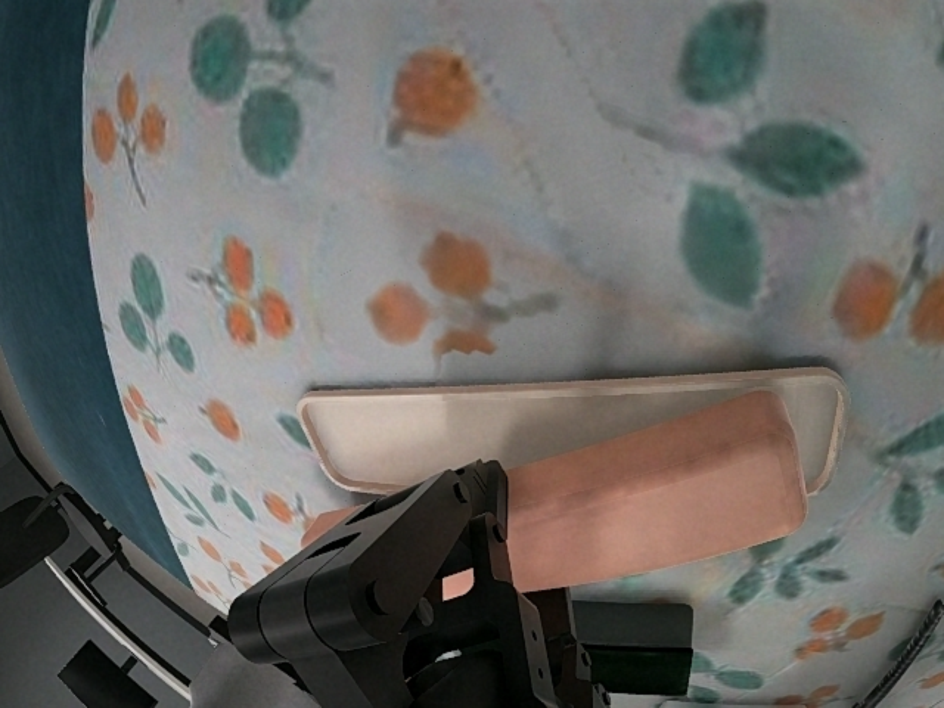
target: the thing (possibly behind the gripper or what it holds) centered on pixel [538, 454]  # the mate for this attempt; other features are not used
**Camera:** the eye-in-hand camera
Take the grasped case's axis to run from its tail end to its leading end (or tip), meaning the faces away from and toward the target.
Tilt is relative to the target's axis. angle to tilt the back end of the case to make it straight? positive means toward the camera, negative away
-4°

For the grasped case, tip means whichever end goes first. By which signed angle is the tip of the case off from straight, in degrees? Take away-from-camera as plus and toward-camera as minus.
+4°
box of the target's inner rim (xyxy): [294, 380, 846, 494]

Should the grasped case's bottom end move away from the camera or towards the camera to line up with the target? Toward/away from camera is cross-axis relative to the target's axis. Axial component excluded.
towards
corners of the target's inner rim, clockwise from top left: (294, 402), (846, 380), (823, 494), (333, 485)
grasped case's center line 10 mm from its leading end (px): (507, 539)
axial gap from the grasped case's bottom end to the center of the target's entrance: 8 mm

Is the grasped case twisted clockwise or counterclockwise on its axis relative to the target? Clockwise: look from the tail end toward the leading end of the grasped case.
counterclockwise

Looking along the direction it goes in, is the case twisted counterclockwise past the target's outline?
Yes.
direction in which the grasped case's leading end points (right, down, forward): [0.32, -0.40, 0.86]
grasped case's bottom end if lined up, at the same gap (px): (533, 469)
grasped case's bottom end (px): (514, 521)
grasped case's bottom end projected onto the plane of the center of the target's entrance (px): (520, 506)
